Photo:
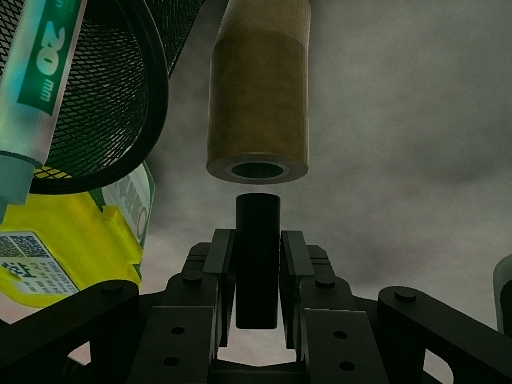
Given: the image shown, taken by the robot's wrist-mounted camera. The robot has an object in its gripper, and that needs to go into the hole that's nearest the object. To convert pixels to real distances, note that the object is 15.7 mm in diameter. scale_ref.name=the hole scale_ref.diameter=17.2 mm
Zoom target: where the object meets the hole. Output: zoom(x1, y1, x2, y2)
zoom(120, 100, 370, 350)
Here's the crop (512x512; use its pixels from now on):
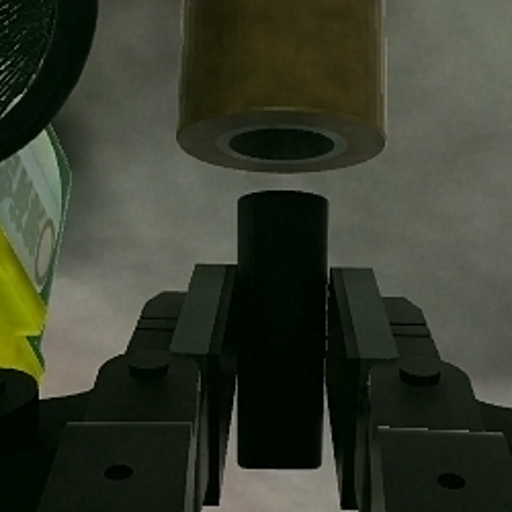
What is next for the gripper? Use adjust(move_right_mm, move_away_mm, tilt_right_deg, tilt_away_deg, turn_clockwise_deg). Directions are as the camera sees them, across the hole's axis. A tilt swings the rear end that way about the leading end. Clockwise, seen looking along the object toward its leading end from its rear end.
adjust(-0.4, -9.7, 0, 0, 0)
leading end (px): (283, 201)
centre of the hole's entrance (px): (281, 145)
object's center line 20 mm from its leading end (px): (281, 319)
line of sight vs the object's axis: 76 degrees
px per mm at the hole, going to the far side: 1.9
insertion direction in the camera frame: [0.01, -0.97, 0.26]
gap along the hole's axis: 7.0 mm
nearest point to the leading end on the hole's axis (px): (281, 186)
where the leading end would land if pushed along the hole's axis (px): (283, 162)
